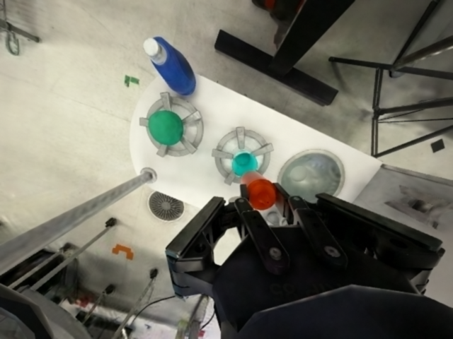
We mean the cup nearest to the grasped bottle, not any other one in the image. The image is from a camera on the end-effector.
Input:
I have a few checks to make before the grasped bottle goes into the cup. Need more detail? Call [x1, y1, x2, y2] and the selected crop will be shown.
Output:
[200, 130, 320, 250]
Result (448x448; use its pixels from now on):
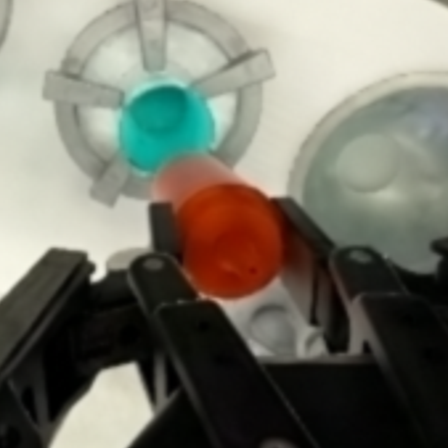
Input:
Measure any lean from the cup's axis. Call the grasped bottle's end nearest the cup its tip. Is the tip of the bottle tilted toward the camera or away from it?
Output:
away
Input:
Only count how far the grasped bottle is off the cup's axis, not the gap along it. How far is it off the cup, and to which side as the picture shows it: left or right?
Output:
2.5 mm to the right
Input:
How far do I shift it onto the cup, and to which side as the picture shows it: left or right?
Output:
2.5 mm to the left
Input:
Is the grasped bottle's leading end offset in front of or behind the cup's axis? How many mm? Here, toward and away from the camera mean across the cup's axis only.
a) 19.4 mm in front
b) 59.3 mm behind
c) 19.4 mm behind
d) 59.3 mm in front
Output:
c
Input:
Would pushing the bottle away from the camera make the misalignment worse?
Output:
Yes
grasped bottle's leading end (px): [191, 188]
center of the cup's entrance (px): [166, 132]
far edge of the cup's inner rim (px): [180, 172]
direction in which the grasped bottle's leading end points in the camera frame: [0.07, -0.17, 0.98]
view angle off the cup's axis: 16°
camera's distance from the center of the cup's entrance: 26.6 cm
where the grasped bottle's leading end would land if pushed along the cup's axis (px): [183, 164]
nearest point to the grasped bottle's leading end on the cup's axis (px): [172, 151]
